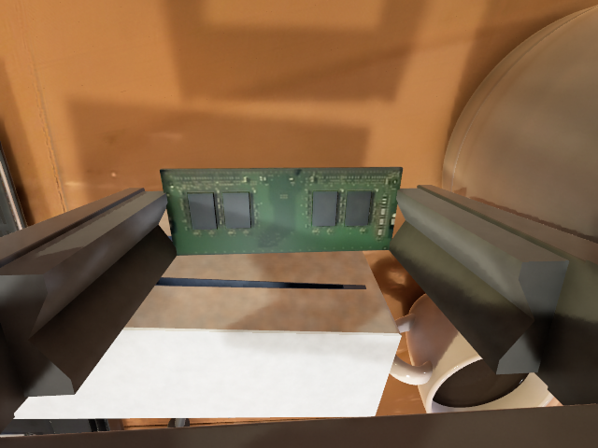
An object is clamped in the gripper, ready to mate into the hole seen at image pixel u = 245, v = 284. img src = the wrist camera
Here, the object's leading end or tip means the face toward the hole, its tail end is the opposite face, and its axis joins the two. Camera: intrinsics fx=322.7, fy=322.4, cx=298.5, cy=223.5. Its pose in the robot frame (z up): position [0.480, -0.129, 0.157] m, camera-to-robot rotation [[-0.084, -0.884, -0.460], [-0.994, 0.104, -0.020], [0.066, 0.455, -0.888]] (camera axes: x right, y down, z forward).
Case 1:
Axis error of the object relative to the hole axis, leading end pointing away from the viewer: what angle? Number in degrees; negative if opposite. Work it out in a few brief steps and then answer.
Leading end at [285, 252]
20 mm back along its center line: [284, 195]
If it were straight, that would be at [290, 196]
The difference has a component of 0.5 px away from the viewer
At about 1.25 px/mm, that's 0.5 / 1.25 = 0.4 mm
Its tail end leans asin(0.4 / 20) = 1° that way, so its leading end points toward the viewer
Answer: -1
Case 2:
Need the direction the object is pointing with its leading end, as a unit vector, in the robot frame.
[-0.99, 0.10, 0.02]
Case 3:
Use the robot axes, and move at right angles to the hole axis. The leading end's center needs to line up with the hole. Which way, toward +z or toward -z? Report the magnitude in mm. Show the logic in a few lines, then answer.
Move to the right ≈ -12.9 mm, along [-0.18, -0.98, 0.01]
Move away from the viewer ≈ 4.4 mm, along [0.00, -0.01, -1.00]
z: -12.9 × 0.01 + 4.4 × -1.0 = -4.5 mm
Answer: 4.5 mm -z
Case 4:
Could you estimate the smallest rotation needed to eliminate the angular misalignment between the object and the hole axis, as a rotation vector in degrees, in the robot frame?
[0, -1, -5]
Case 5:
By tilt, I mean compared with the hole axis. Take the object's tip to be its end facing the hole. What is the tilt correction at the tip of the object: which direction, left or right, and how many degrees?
Left, 5°
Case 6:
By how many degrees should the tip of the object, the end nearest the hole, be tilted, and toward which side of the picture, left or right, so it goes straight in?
5° to the left
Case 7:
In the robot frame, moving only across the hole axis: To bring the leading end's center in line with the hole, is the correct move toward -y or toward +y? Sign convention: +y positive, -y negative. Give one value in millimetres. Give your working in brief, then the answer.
Move to the right ≈ -12.9 mm, along [-0.18, -0.98, 0.01]
Move away from the viewer ≈ 4.4 mm, along [0.00, -0.01, -1.00]
y: -12.9 × -0.98 + 4.4 × -0.01 = 12.6 mm
Answer: 12.6
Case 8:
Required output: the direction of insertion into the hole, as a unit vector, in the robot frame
[-0.98, 0.18, 0.00]
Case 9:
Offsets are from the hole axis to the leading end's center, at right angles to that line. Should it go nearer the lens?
No
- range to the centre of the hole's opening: 12.0 cm
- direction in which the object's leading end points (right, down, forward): [-0.01, 0.90, 0.44]
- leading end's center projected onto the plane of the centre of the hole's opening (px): [281, 294]
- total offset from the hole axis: 13.6 mm
